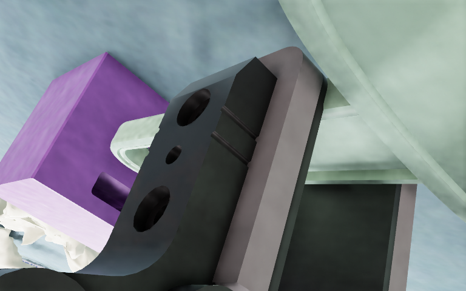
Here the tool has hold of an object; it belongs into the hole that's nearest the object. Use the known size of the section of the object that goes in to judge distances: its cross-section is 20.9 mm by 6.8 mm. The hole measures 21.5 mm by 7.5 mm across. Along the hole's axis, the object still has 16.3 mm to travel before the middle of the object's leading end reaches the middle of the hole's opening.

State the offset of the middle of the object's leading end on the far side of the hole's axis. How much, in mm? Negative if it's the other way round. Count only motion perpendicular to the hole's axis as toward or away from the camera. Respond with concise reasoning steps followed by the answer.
Leading end at [131, 155], hole at [125, 200]
Gap along the axis ≈ 16.3 mm
Pushed straight in, it lands at [101, 162]
Its miss has a component of 18.2 px toward the camera
Scale that way ≈ 3.09 px/mm
Offset = 18.2 / 3.09 = 5.9 mm
Final answer: -5.9
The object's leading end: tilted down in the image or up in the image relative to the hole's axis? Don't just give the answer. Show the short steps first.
Leading end at [131, 155]
50 mm back along its center line: [265, 143]
If it were straight, that would be at [268, 125]
The difference has a component of 16.7 px down in the image
At about 5.21 px/mm, that's 16.7 / 5.21 = 3.2 mm
Its rear end leans asin(3.2 / 50) = 4° that way, so its leading end points up in the image
Final answer: up
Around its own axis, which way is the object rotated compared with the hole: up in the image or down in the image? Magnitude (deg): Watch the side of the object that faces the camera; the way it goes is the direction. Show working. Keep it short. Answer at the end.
Across its leading end, its midline runs from [125, 166] to [137, 144]
Matched to the hole, that would run from [125, 166] to [137, 145]
So it's rolled about 1° down in the image
Final answer: down, 1°
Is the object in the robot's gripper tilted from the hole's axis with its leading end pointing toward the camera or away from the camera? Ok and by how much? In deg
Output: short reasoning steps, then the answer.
If it were straight, the object would be seen about 32° from end-on
It's seen about 30° from end-on
Its rear end leans 32 - 30 = 2° toward the camera, so its leading end points away from the camera
Final answer: away, 2°
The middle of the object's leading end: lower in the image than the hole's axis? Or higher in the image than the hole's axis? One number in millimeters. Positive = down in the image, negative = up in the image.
-11.9
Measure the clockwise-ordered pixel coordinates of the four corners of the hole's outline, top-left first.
[102, 170], [157, 206], [147, 228], [89, 192]
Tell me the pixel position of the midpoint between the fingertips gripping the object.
[307, 156]
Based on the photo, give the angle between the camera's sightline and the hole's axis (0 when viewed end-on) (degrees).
31°
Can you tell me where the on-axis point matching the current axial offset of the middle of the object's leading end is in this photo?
[156, 196]
